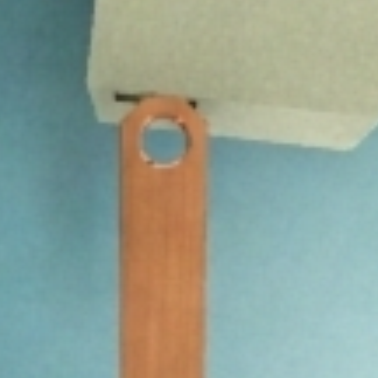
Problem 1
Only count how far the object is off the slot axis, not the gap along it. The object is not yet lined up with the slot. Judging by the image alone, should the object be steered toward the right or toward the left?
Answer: Toward the left
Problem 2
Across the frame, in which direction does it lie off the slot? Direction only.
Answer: right
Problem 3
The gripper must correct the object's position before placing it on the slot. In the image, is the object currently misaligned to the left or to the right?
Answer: To the right
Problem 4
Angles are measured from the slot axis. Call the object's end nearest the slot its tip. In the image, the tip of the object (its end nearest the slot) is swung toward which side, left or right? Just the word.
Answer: left
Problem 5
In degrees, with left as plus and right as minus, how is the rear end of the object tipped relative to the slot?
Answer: -6.2°
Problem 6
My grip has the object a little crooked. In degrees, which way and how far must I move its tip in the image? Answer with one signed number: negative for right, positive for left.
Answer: -6.2°
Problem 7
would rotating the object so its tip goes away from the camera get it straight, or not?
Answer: yes
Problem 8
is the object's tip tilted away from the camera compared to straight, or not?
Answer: no
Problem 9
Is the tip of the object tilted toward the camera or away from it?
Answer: toward
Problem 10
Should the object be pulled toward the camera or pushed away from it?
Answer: pushed
